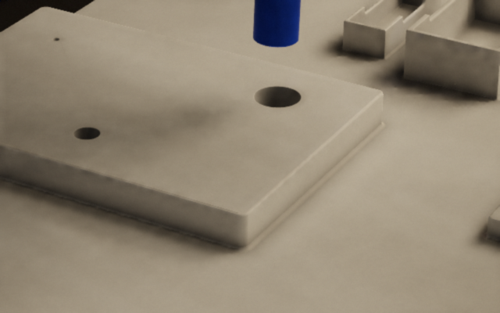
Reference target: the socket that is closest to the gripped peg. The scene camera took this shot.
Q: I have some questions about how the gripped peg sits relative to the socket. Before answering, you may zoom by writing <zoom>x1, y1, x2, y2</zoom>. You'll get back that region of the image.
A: <zoom>190, 0, 350, 160</zoom>
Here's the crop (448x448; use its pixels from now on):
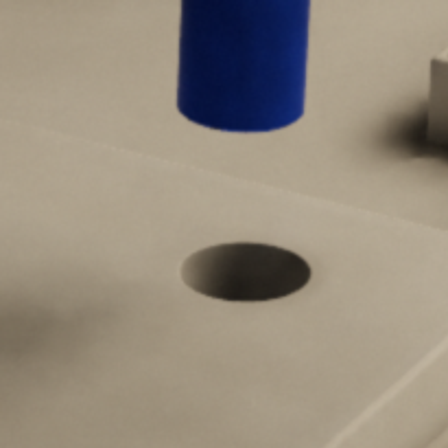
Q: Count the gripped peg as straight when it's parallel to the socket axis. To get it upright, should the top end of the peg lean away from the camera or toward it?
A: toward
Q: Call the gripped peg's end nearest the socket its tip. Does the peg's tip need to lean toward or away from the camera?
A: It needs to lean away from the camera.
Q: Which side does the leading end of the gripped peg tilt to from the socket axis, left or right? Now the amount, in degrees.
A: left, 2°
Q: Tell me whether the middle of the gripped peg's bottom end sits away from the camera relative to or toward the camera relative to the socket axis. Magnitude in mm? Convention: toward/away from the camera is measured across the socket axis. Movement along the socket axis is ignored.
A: toward, 2.4 mm
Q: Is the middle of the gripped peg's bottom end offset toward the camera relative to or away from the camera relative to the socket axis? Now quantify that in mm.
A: toward, 2.4 mm
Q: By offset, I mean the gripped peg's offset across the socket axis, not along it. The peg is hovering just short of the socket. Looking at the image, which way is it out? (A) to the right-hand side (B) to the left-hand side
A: B
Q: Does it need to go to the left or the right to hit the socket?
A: right
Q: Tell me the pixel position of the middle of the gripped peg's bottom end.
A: (240, 110)
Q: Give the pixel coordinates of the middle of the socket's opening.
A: (244, 271)
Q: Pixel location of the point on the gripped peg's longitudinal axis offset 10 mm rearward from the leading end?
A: (244, 36)
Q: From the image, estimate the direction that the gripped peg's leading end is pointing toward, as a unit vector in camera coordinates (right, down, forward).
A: [-0.04, 0.91, 0.42]
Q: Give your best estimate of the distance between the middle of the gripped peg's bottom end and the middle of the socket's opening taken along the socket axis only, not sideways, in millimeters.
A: 23.8 mm
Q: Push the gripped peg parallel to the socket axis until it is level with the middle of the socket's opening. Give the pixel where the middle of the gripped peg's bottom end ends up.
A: (236, 279)
